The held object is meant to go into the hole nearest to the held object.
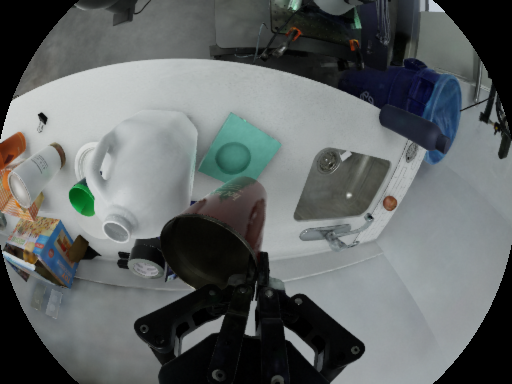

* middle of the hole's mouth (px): (233, 159)
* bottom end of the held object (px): (244, 198)
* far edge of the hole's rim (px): (237, 173)
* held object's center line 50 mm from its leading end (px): (235, 214)
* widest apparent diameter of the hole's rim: 36 px
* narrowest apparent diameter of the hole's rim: 32 px
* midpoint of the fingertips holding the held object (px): (257, 258)
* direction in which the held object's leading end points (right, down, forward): [0.18, -0.34, 0.92]
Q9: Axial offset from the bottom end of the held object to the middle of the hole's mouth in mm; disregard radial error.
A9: Unclear from this far: about 115 to 154 mm. A closer look would settle it.
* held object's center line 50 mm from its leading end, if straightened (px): (251, 222)
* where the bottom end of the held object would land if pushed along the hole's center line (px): (233, 158)
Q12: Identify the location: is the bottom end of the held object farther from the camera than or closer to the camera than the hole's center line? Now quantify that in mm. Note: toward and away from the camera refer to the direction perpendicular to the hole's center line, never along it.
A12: Hard to tell from this view: somewhere between 5.0 mm closer and 5.0 mm farther. I'd look again from closer, or from another side.
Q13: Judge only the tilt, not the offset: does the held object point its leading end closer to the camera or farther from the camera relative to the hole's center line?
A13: farther
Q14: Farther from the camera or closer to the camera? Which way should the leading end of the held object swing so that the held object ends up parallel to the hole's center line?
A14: closer
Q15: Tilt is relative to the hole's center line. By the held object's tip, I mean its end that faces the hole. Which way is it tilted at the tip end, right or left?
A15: right
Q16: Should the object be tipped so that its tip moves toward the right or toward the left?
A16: Its tip should move toward the left.
